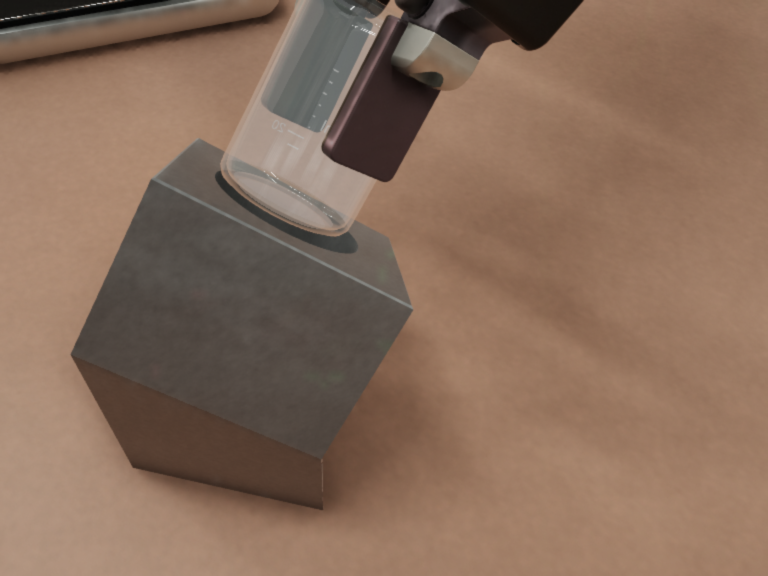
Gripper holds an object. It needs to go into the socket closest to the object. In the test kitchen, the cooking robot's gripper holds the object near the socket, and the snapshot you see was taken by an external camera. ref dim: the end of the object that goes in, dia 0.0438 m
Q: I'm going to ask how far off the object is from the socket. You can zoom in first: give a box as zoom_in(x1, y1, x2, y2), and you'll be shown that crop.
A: zoom_in(80, 0, 430, 350)
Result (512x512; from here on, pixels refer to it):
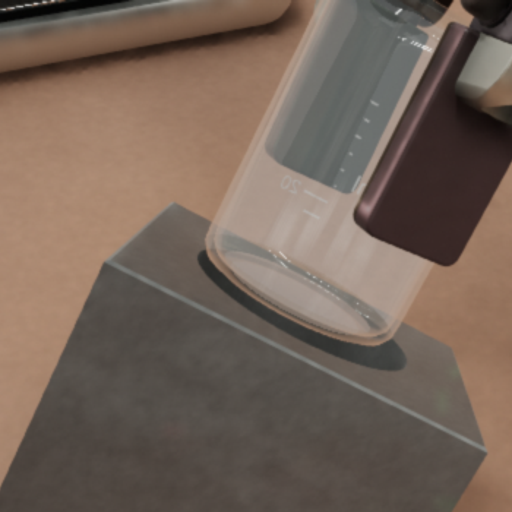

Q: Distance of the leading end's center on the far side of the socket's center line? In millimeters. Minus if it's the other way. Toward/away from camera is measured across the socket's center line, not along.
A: +1.3

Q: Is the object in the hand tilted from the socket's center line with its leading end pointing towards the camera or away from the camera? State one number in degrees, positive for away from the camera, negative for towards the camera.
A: -1

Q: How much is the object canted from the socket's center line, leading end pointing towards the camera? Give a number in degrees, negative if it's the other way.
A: +1

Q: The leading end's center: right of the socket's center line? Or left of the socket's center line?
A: left

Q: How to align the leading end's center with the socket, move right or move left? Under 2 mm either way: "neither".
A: right
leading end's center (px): x=294, y=299
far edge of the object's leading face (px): x=304, y=281
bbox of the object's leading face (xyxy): [203, 248, 380, 351]
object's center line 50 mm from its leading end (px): x=410, y=80
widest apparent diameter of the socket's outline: 236 px
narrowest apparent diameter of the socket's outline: 56 px

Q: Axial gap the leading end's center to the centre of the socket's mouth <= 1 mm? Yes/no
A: yes
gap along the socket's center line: 0.3 mm
